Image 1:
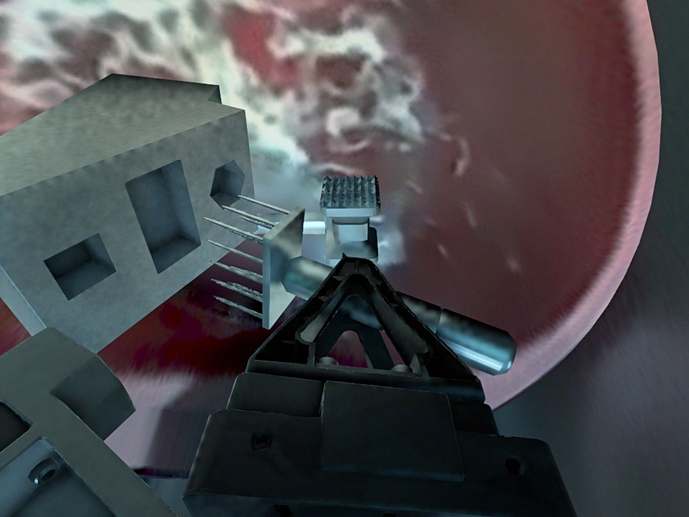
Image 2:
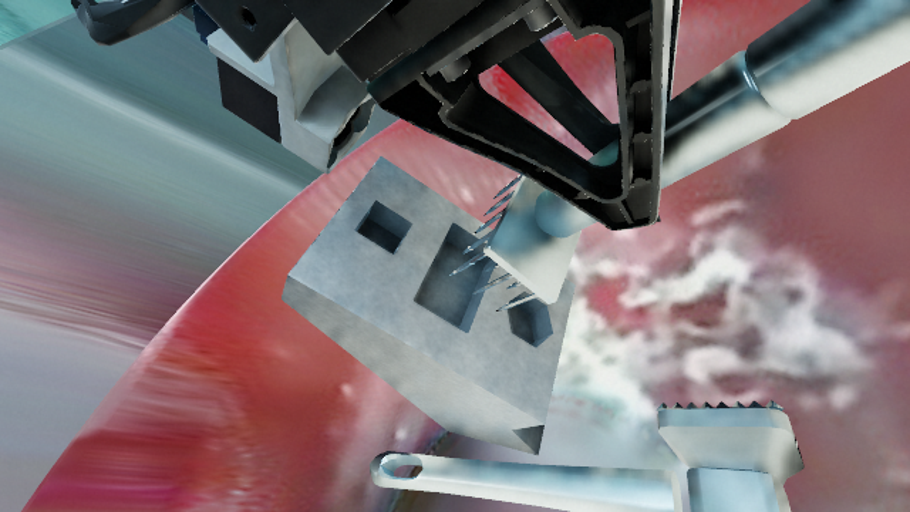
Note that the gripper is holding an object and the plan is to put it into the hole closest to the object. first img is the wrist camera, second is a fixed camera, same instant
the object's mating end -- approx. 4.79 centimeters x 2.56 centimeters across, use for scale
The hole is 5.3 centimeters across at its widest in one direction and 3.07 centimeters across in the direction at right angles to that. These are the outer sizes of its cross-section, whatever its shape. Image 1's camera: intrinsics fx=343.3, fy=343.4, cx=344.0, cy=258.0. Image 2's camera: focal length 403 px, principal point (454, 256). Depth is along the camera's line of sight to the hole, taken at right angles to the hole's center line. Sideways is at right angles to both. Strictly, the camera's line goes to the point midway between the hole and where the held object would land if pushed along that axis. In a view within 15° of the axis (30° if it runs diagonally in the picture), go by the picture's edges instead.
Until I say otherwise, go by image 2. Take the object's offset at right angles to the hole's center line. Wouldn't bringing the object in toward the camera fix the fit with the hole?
No
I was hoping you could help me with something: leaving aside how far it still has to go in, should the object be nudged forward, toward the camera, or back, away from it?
back
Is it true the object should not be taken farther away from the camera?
No
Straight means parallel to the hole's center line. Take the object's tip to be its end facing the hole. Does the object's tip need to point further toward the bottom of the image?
Yes
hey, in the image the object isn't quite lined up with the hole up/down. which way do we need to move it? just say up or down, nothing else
up
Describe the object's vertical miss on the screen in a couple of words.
Too far down
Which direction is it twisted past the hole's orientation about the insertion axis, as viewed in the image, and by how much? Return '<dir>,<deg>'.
clockwise,3.0
